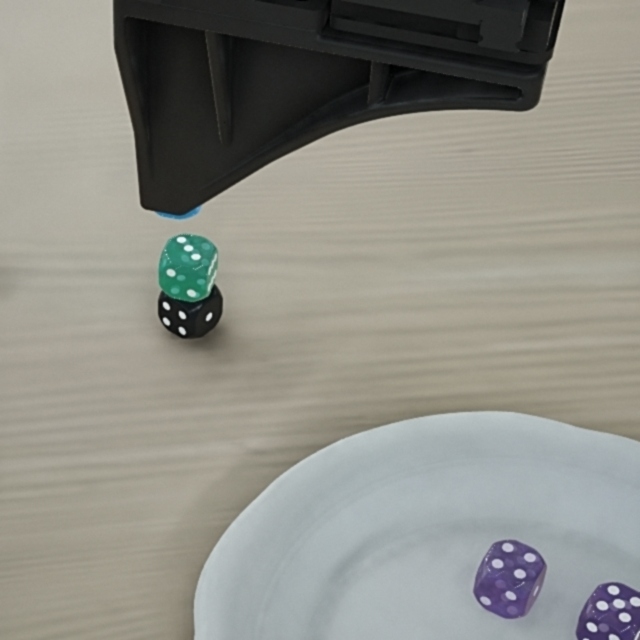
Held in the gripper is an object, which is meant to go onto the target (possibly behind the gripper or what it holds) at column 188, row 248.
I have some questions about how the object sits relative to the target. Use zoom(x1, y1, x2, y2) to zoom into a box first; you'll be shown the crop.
zoom(120, 170, 240, 290)
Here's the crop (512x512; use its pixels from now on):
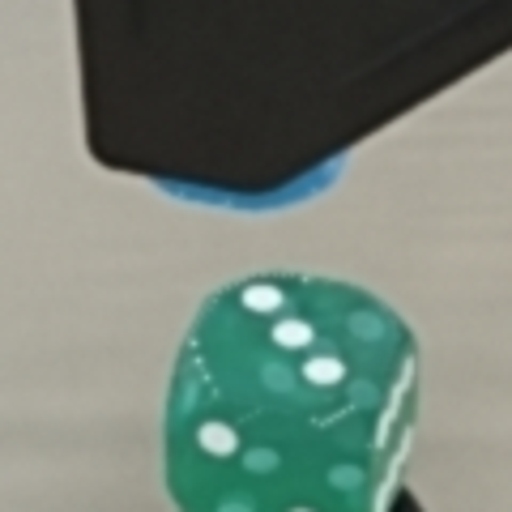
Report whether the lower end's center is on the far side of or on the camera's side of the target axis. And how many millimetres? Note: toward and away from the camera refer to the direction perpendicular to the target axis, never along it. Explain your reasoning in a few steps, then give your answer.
Lower end at x=244, y=148, target at x=293, y=334
Gap along the axis ≈ 14.5 mm
Pushed straight on, it lands at x=243, y=323
Its miss has a component of 10.3 px away from the camera
Scale that way ≈ 9.82 px/mm
Offset = 10.3 / 9.82 = 1.0 mm
Final answer: 1.0 mm to the far side
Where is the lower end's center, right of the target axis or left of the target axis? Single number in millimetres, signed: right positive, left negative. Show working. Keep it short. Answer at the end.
Lower end at x=244, y=148, target at x=293, y=334
Gap along the axis ≈ 14.5 mm
Pushed straight on, it lands at x=243, y=323
Its miss has a component of 49.3 px left
Scale that way ≈ 15.4 px/mm
Offset = 49.3 / 15.4 = 3.2 mm
Final answer: -3.2
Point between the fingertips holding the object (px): x=227, y=94
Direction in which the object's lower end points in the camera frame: [-0.05, 0.74, 0.67]
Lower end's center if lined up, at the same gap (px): x=294, y=159
